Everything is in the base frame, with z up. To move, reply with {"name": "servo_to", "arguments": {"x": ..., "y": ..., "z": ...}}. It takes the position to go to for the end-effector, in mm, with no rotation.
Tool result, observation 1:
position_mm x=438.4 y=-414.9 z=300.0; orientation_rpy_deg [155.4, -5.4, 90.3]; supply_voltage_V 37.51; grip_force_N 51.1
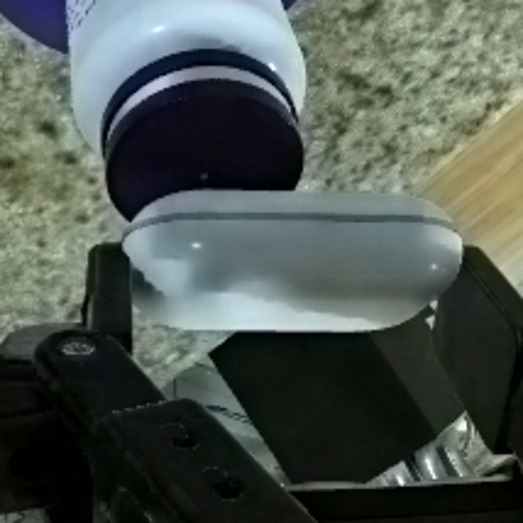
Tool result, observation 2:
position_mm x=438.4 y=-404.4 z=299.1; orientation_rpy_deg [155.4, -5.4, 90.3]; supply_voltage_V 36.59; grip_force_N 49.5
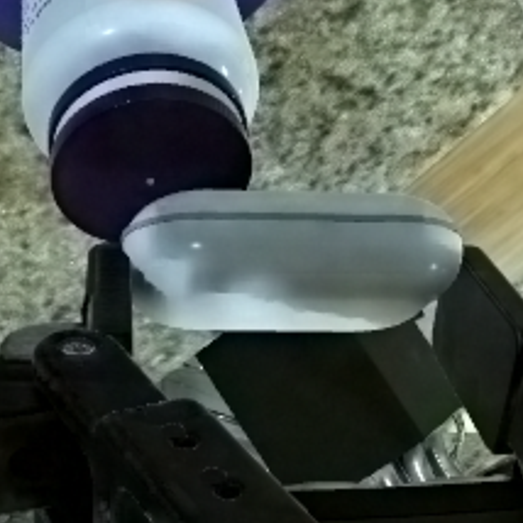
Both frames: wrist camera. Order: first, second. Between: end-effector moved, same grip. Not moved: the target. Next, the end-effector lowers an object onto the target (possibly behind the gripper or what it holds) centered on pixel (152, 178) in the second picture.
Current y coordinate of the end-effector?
-404.4 mm
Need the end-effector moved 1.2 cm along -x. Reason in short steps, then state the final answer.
Now at x=438.4 y=-404.4 z=299.1
Move by x=-12.0 y=0.0 z=0.0
x: 438.4 - 12.0 = 426.4
y: -404.4 + 0.0 = -404.4
z: 299.1 + 0.0 = 299.1
=> {"name": "servo_to", "arguments": {"x": 426.4, "y": -404.4, "z": 299.1}}
